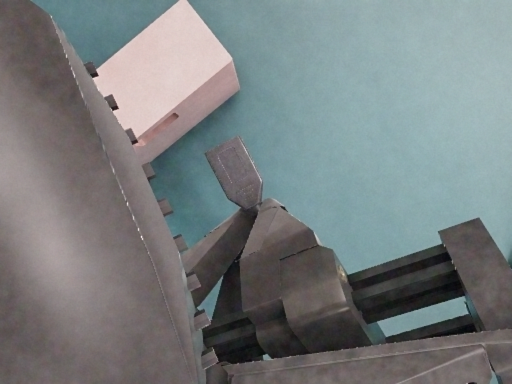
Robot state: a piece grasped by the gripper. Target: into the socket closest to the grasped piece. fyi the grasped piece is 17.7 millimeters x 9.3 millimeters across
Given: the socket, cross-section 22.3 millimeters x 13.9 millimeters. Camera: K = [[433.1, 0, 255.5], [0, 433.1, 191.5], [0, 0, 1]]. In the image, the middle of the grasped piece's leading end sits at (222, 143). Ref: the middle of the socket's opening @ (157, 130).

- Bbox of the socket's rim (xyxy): [133, 112, 180, 146]
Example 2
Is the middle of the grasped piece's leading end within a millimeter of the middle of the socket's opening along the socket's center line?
No
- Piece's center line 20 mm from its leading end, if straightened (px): (250, 179)
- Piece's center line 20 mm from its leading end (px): (242, 184)
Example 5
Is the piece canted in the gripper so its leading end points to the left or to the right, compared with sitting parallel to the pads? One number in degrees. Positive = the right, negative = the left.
-4
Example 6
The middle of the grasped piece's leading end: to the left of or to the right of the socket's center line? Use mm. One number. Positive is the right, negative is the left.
18.2
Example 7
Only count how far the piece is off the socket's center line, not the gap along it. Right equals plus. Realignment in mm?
-18.2 mm
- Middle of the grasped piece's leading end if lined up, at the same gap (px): (189, 169)
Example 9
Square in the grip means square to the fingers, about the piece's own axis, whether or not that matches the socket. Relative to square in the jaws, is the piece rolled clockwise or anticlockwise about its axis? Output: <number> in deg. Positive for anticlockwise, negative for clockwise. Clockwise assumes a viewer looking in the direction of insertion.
-15
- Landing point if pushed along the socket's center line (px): (189, 103)
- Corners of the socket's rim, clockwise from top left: (133, 145), (174, 112), (180, 116), (142, 146)
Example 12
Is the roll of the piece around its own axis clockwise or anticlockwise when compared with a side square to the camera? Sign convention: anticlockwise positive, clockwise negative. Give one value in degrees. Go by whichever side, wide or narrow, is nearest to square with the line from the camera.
2
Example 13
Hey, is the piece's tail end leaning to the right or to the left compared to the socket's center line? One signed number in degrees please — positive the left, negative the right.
11
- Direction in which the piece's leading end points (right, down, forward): [-0.46, -0.89, -0.04]
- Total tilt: 12°
